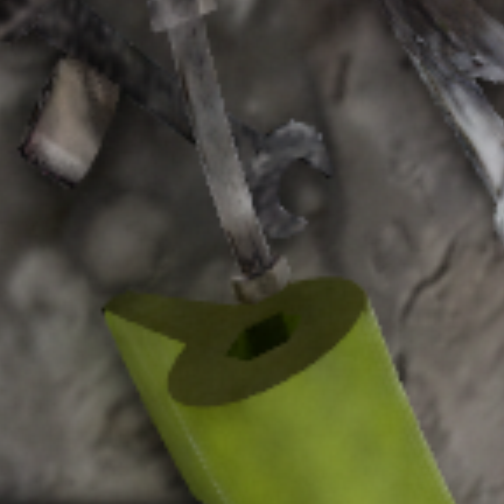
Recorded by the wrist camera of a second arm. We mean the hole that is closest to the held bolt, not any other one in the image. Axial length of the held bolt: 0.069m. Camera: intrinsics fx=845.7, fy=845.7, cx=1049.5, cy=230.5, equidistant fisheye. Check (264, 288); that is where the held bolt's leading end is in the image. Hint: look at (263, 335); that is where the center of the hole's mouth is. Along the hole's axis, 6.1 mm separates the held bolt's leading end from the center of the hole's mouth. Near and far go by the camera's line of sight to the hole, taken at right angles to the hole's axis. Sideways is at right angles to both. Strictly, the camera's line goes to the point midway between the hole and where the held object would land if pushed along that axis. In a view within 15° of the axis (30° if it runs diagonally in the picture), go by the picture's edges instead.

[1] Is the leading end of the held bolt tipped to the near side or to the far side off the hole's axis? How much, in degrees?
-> 0 degrees
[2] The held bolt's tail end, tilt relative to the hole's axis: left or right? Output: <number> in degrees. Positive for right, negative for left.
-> -1
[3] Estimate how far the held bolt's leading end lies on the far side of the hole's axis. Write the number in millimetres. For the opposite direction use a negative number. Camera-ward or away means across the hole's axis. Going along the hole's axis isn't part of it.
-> +3.0
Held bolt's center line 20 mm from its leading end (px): (224, 174)
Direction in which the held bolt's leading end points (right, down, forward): [0.01, 0.89, 0.45]
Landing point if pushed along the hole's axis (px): (277, 321)
